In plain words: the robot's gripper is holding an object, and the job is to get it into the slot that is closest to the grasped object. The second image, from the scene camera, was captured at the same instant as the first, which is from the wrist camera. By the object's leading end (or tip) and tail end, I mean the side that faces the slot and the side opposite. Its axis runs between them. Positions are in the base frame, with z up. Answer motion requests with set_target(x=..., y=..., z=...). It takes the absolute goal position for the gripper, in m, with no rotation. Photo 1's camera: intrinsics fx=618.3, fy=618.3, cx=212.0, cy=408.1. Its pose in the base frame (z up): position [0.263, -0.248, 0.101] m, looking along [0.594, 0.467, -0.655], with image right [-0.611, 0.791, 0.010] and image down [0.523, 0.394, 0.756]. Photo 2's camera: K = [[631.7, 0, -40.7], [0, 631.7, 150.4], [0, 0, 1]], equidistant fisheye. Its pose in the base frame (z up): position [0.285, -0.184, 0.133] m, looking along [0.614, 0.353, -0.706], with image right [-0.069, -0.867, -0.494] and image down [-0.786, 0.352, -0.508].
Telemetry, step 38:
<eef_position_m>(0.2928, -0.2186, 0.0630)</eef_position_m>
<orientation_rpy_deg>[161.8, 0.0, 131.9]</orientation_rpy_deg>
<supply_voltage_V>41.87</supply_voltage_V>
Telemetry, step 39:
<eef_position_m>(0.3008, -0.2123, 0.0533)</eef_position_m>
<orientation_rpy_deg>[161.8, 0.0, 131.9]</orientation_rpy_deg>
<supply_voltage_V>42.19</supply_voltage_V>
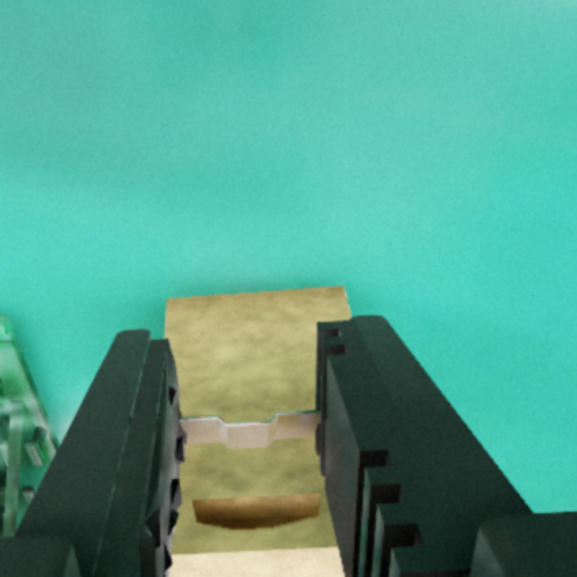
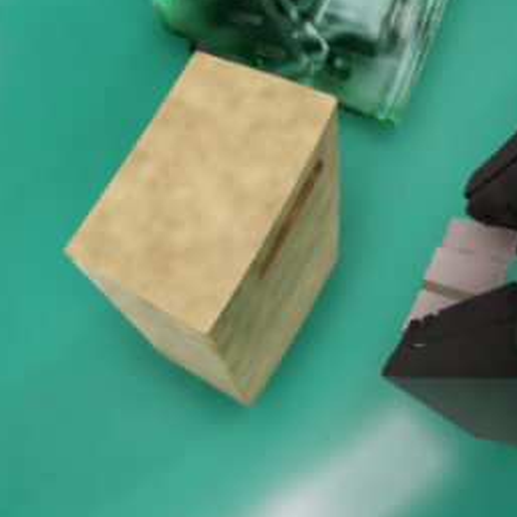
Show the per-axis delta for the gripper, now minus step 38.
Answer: (0.0080, 0.0063, -0.0097)

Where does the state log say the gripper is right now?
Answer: (0.3008, -0.2123, 0.0533)
